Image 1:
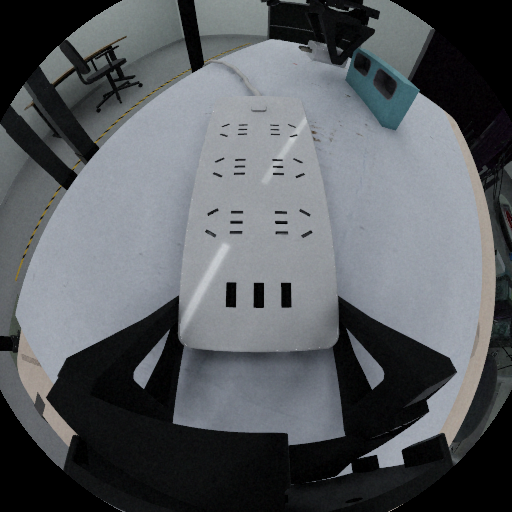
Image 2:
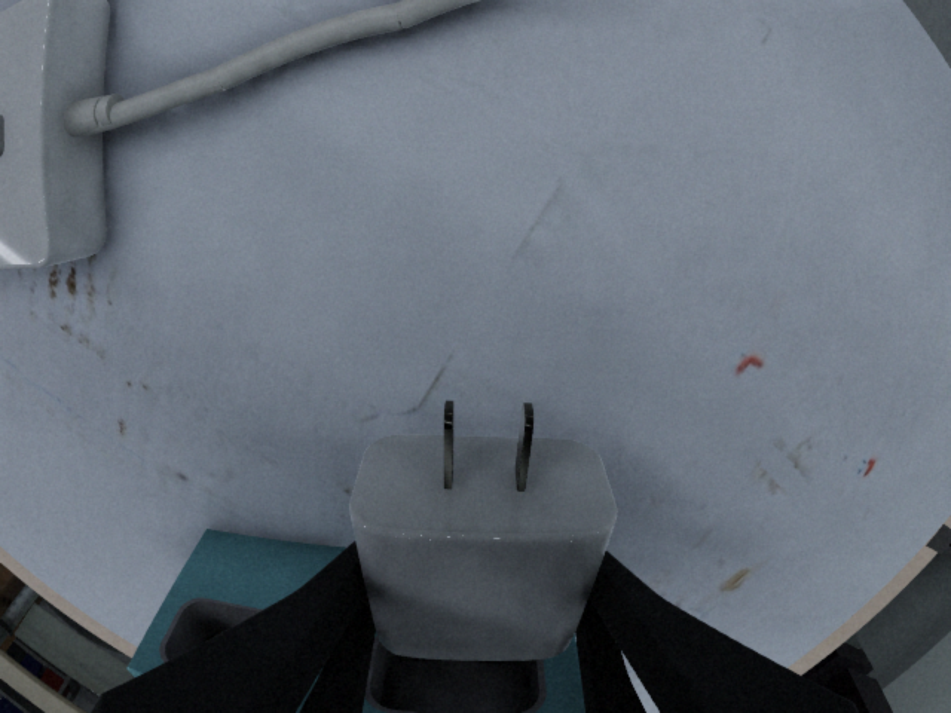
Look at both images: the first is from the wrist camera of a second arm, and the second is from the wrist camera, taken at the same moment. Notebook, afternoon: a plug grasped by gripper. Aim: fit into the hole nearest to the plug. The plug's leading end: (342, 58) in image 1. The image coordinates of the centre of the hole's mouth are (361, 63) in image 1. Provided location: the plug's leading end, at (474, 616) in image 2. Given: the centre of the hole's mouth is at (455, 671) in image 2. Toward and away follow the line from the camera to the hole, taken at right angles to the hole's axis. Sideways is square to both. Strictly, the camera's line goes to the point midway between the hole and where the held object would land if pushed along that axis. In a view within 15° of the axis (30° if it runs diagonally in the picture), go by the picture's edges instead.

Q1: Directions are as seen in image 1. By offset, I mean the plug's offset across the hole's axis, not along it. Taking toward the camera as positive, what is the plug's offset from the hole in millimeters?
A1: -5.3 mm

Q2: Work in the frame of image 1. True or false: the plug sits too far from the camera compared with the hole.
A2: True

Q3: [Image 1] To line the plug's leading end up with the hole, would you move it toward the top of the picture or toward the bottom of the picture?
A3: down

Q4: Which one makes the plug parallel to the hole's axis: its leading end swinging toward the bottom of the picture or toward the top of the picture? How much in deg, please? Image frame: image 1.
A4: 4.3° up

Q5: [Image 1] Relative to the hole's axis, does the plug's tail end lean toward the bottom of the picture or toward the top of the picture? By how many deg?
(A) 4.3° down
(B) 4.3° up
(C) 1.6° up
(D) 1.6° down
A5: B

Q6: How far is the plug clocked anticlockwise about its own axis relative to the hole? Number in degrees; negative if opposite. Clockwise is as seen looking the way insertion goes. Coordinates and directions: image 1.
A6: 0.6
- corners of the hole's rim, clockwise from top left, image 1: (357, 51), (371, 61), (365, 77), (352, 66)
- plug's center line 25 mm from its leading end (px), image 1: (326, 53)
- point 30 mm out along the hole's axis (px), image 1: (343, 59)
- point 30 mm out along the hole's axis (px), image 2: (453, 617)
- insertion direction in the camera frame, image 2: [-0.01, 0.92, 0.40]
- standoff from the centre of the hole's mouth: 30.8 mm
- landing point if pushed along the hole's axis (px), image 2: (473, 672)
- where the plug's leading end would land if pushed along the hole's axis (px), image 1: (360, 62)

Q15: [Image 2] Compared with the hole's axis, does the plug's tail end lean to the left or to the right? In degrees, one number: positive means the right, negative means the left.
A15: 1.2
